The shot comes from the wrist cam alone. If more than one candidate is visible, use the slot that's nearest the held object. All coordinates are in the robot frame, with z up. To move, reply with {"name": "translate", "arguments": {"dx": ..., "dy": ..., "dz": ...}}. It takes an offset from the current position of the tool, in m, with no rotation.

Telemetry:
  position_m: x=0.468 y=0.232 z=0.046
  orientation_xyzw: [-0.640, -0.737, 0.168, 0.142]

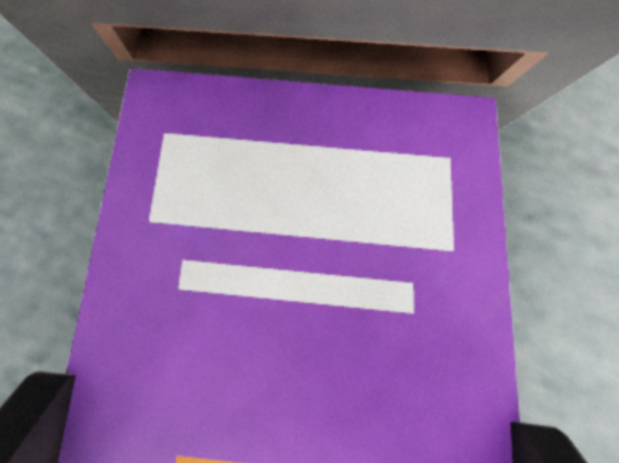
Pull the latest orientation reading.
[-0.640, -0.737, 0.168, 0.142]
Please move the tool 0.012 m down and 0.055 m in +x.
{"name": "translate", "arguments": {"dx": 0.055, "dy": 0.000, "dz": -0.012}}
